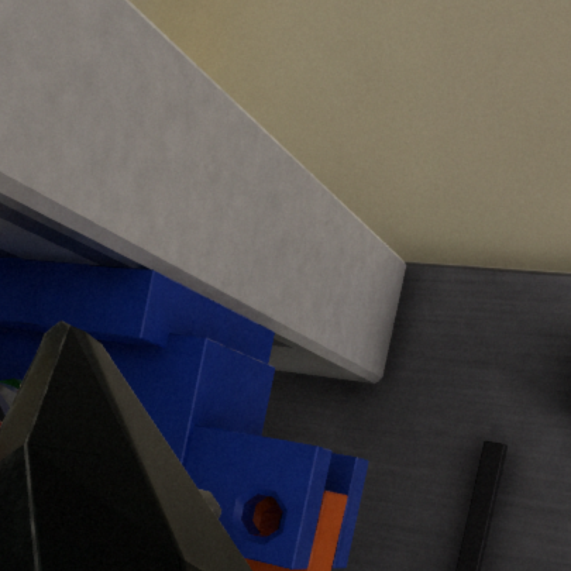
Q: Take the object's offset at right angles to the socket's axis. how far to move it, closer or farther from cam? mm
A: farther, 4 mm
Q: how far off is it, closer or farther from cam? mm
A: closer, 4 mm
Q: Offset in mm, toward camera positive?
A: 4 mm
